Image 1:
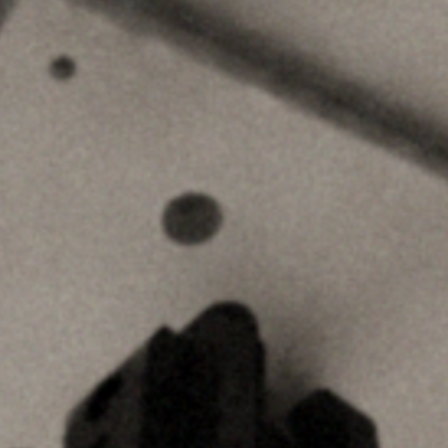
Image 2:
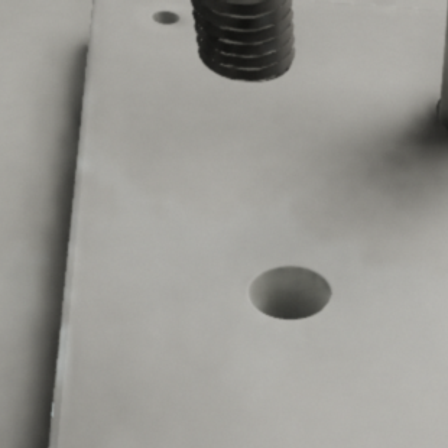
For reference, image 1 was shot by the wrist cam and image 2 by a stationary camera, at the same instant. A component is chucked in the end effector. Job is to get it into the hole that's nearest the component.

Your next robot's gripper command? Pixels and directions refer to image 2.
Tilt the component's rear end 7 deg to the far side, pivoting on its leading end. Shift the component 2.3 mm right and 0.9 mm to the far side. Then slide it straight in.
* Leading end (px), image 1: [225, 326]
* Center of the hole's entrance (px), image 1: [192, 219]
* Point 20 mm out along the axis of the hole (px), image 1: [211, 297]
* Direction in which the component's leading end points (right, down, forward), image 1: [0.00, -0.41, 0.91]
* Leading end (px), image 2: [247, 56]
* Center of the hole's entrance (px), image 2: [290, 291]
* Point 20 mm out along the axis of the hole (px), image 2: [280, 144]
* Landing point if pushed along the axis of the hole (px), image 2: [269, 297]
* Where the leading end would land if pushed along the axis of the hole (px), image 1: [195, 205]
